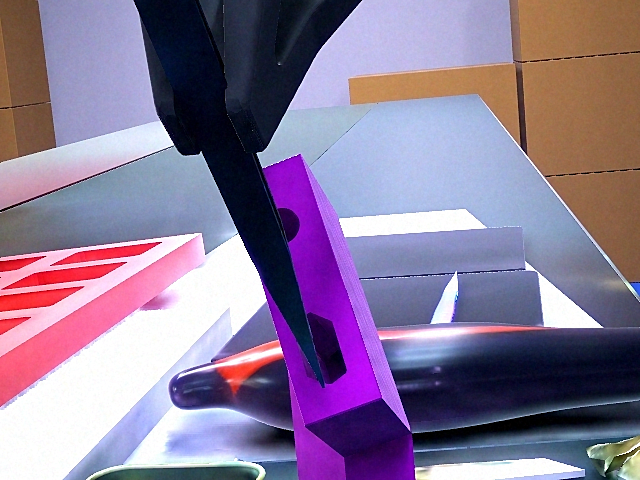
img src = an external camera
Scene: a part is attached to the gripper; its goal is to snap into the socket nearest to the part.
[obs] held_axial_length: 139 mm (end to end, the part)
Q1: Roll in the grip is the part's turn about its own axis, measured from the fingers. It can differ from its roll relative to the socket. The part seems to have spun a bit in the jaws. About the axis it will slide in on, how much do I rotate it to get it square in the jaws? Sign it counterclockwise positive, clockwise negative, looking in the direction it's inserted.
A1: -17°
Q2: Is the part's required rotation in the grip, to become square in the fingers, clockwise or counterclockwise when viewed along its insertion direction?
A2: Clockwise
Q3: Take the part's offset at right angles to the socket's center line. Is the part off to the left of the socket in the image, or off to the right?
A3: It's off to the right.
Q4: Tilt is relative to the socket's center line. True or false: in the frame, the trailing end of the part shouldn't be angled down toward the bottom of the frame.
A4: False
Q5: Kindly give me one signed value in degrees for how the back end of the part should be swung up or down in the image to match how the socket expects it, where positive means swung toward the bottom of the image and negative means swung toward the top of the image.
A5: +15°
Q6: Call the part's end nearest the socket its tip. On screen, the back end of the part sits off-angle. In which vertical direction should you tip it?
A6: Down
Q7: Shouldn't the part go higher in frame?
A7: Yes
